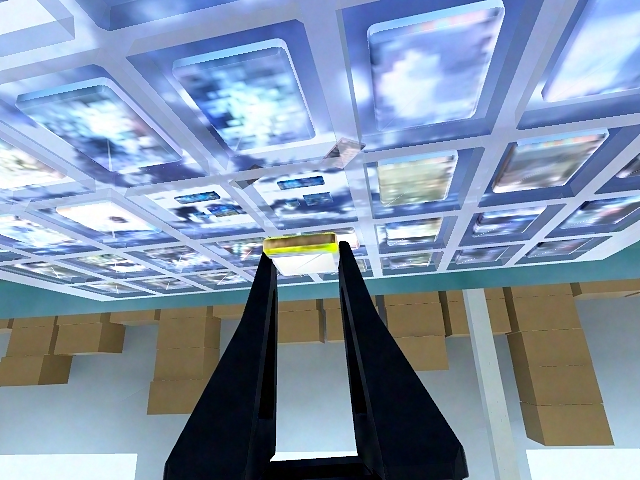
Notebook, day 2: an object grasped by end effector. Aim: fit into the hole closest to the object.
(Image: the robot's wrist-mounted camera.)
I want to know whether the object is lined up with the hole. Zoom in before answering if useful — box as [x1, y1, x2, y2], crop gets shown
[180, 80, 400, 300]
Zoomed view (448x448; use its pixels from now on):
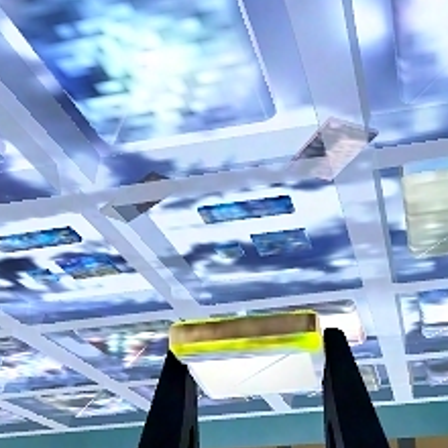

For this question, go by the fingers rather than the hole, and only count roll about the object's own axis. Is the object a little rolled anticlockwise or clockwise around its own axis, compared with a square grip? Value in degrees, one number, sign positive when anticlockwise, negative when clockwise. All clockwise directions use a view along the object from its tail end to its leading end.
7.4

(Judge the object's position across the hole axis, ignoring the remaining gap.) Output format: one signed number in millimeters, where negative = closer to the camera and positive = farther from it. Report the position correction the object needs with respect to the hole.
-8.4

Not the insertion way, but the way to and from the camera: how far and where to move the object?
8.4 mm closer to the camera

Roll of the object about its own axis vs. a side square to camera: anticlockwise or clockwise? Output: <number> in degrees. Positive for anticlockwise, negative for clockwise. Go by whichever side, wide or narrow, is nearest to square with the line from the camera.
8.2

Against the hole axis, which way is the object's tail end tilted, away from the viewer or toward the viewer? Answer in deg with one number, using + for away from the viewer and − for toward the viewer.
-1.7

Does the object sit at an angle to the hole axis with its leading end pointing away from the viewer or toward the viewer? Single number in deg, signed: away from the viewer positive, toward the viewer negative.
1.7

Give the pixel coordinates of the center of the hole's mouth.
[254, 252]

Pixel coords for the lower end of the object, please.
[256, 345]

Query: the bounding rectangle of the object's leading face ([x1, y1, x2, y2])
[167, 307, 329, 376]

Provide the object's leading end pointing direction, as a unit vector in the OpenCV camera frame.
[-0.05, -0.93, 0.37]

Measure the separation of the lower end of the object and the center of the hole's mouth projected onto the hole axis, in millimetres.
15.8

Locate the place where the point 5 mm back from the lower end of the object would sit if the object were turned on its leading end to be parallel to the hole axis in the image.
[256, 370]

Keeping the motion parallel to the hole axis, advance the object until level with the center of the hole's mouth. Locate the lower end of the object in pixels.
[254, 270]
